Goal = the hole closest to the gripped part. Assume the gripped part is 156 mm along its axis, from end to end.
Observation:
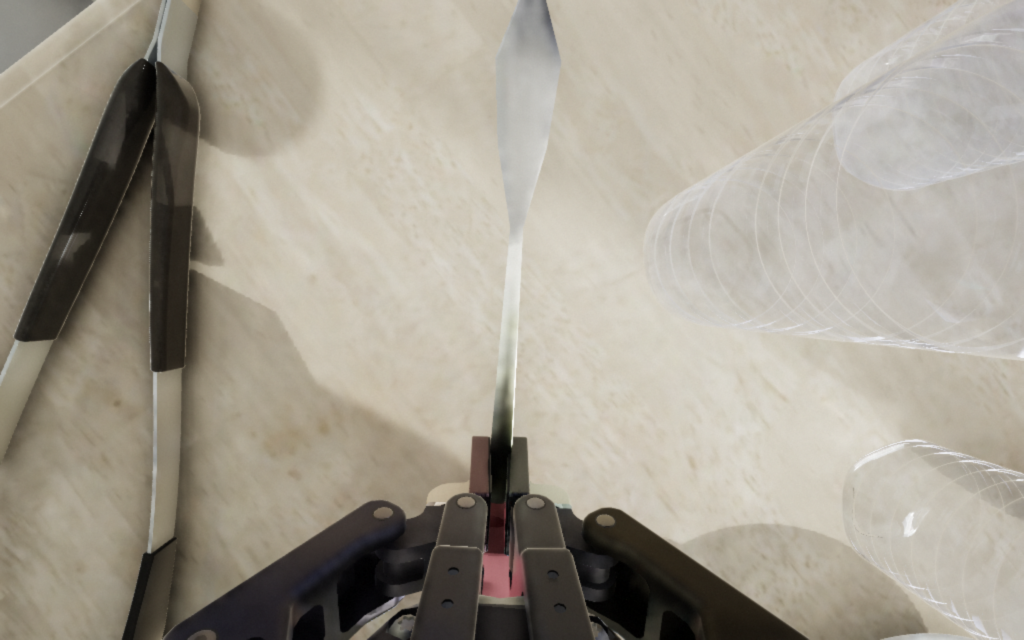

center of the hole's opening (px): (489, 521)
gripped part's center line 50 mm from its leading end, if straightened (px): (507, 371)
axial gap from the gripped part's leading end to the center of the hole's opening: 9 mm
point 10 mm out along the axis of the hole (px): (491, 497)
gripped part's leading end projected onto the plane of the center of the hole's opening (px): (495, 524)
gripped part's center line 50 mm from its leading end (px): (506, 364)
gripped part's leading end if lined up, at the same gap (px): (491, 499)
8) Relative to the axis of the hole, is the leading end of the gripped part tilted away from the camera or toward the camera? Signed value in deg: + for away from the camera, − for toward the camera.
-6
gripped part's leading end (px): (497, 502)
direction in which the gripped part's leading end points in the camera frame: [-0.07, 0.97, 0.23]
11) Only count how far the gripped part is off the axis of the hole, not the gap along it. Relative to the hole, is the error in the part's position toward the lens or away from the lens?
Toward the lens
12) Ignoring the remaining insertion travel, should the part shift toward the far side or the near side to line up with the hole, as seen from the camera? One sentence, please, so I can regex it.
It should shift toward the far side.
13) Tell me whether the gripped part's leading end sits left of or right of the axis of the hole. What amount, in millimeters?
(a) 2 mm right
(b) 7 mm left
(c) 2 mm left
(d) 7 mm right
a
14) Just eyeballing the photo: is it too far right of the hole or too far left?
It's too far right.
